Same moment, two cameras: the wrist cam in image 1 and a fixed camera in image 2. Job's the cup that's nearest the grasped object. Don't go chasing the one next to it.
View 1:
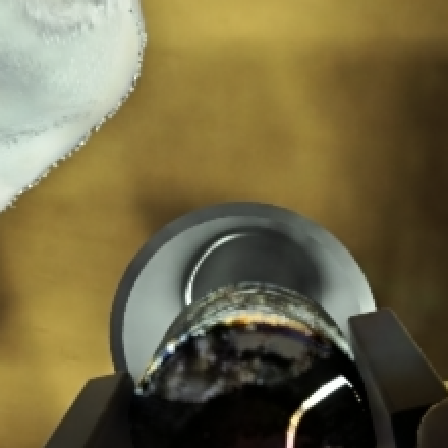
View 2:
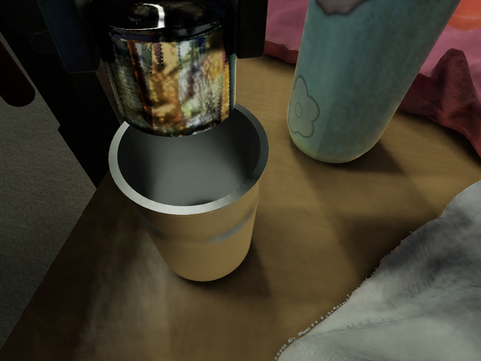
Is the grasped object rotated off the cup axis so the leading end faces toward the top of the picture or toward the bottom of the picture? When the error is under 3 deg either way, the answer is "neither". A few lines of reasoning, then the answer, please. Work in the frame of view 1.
Leading end at (253, 377)
30 mm back along its center line: (253, 445)
If it were straight, that would be at (251, 424)
The difference has a component of 21.0 px toward the bottom of the picture
At about 6.59 px/mm, that's 21.0 / 6.59 = 3.2 mm
Its back end leans asin(3.2 / 30) = 6° that way, so its leading end points toward the top of the picture
Final answer: up
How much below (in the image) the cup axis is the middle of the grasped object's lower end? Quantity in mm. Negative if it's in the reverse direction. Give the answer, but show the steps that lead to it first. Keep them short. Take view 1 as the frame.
Leading end at (253, 377), cup at (243, 337)
Gap along the axis ≈ 16.9 mm
Pushed straight in, it lands at (255, 359)
Its miss has a component of 21.9 px toward the bottom of the picture
Scale that way ≈ 4.56 px/mm
Offset = 21.9 / 4.56 = 4.8 mm
Final answer: 4.8
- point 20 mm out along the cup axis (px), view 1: (240, 355)
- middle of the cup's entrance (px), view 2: (190, 145)
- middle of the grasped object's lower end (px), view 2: (178, 100)
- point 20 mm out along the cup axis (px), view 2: (182, 103)
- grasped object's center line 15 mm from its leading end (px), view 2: (171, 56)
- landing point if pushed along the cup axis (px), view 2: (185, 135)
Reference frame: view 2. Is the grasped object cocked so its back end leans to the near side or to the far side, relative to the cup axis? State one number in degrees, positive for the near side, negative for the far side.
-6
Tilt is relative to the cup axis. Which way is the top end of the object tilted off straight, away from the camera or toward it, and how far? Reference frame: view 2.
Away from the camera, 6 degrees
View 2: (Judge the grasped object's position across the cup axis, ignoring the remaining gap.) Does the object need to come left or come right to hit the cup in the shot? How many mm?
Right, 1.1 mm
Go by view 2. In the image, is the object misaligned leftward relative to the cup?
Yes
